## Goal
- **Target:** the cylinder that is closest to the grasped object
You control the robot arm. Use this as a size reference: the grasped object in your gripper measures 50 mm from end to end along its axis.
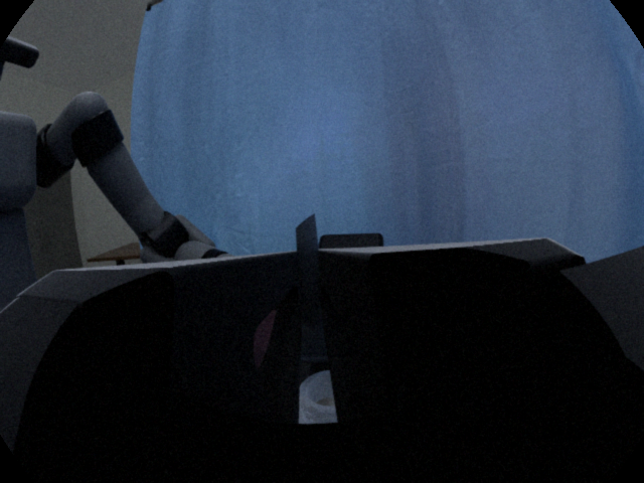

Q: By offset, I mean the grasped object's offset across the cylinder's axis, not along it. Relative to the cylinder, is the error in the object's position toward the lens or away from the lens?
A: Away from the lens
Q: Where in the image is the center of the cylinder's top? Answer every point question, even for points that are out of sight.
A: (330, 388)
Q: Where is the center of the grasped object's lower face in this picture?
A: (315, 345)
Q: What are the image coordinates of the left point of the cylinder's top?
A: (298, 390)
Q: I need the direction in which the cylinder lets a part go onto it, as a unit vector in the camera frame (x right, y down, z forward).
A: [0.07, 0.98, 0.20]
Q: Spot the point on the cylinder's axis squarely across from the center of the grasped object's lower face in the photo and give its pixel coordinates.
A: (328, 357)
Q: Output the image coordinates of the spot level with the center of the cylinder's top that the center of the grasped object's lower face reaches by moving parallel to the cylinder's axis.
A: (318, 375)
